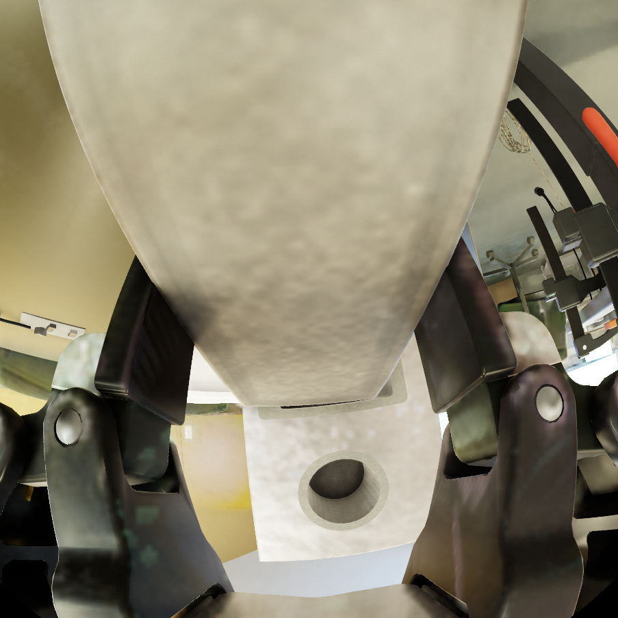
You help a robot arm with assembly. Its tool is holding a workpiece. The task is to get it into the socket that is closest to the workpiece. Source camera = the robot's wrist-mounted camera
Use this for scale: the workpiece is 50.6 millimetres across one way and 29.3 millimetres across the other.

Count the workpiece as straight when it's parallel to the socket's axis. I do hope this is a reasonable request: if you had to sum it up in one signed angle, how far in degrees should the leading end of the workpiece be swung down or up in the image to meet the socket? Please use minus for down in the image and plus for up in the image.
+15°
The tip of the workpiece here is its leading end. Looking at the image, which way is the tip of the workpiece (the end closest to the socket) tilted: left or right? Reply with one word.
right
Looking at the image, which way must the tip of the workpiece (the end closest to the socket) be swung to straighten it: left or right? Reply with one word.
left
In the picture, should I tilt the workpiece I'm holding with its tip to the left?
Yes
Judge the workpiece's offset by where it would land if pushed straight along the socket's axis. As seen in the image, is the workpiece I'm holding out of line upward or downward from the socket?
downward
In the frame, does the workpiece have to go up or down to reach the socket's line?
It has to go up in the frame.
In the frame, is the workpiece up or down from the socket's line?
It's down from the line in the frame.
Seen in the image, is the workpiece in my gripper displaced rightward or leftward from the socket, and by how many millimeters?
Leftward, 10.3 mm
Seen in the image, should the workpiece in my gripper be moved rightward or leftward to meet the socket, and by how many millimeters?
Rightward, 10.3 mm
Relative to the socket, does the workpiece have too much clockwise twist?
Yes.
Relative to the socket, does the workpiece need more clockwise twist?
No.
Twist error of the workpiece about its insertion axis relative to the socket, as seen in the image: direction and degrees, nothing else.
clockwise 2°
